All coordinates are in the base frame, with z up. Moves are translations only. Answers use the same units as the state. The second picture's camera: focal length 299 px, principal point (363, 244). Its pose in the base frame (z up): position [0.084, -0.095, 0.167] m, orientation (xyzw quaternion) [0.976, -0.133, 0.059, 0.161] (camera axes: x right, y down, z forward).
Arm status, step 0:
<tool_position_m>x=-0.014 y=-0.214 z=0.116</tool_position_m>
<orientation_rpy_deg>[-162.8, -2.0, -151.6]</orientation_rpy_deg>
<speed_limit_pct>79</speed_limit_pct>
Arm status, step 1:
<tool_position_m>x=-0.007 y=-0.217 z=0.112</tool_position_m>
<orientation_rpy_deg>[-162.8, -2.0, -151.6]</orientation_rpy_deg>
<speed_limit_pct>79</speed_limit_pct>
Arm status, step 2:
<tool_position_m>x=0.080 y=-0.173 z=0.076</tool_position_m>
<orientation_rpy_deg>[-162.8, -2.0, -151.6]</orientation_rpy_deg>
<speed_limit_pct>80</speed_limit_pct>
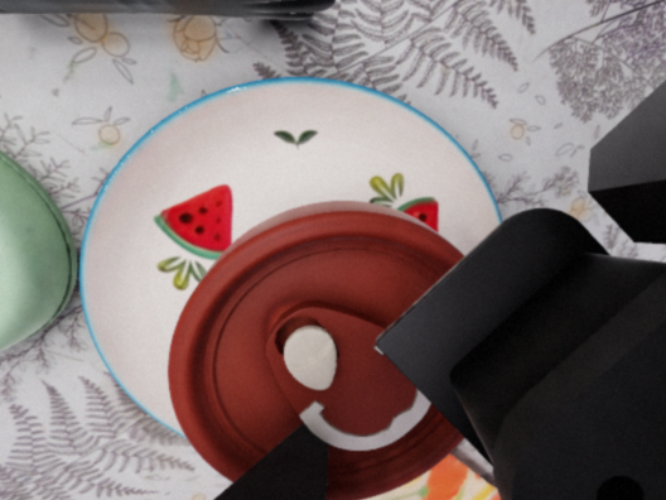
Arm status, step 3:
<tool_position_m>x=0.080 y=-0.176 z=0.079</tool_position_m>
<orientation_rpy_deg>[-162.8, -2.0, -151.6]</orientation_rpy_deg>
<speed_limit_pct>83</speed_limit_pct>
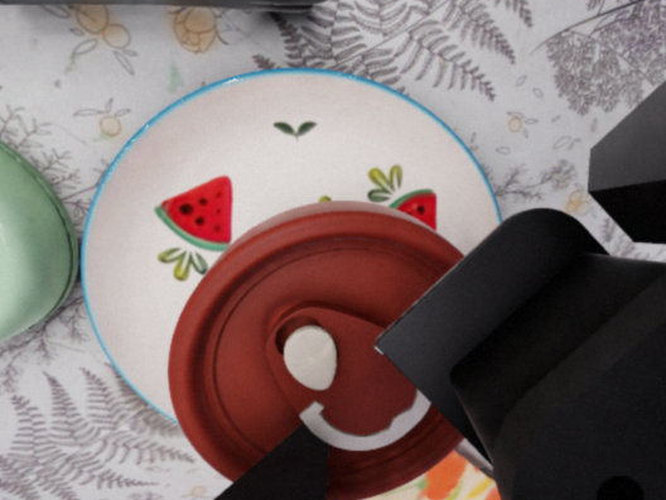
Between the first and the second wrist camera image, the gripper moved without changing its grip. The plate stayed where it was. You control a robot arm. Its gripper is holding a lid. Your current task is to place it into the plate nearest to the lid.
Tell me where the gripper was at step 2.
x=0.080 y=-0.173 z=0.076
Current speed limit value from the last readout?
83%
